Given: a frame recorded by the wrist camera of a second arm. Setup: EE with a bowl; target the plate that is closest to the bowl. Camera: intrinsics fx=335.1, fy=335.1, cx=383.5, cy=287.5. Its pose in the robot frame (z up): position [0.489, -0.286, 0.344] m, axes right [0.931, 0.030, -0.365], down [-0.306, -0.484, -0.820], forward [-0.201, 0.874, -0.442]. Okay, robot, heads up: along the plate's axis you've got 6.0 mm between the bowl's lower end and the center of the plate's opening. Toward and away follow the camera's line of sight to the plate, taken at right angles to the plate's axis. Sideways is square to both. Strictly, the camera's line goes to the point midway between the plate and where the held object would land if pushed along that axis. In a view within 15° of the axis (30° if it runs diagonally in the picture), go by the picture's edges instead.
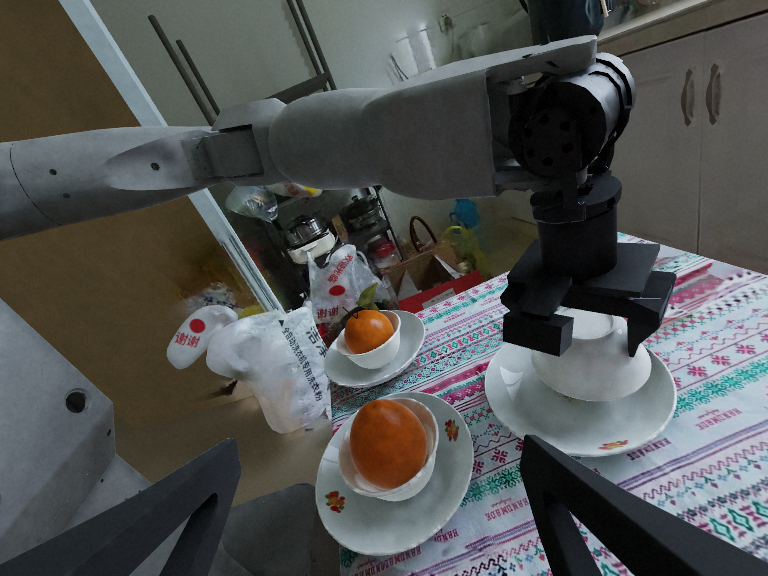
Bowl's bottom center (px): (586, 358)
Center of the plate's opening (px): (567, 377)
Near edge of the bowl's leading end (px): (594, 401)
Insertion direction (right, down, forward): [0.36, 0.82, 0.44]
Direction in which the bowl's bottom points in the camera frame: [0.35, 0.79, 0.51]
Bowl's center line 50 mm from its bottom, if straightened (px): (581, 322)
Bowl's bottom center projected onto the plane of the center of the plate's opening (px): (586, 362)

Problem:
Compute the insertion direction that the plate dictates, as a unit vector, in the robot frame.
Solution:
[0.00, 0.00, -1.00]

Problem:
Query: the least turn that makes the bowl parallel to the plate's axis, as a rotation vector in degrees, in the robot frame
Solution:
[-4, -1, 0]

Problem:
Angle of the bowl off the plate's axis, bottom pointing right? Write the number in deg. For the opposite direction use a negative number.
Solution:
-2

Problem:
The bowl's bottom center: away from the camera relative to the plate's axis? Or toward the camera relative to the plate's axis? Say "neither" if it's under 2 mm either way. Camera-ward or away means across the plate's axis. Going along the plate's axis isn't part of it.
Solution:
Away

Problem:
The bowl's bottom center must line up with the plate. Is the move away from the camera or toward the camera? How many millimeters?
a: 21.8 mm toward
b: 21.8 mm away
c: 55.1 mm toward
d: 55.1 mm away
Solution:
a

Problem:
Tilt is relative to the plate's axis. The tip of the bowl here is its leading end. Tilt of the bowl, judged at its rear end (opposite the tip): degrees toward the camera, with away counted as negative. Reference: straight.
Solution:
4°

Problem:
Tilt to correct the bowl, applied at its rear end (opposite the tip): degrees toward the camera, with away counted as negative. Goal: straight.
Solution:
-4°
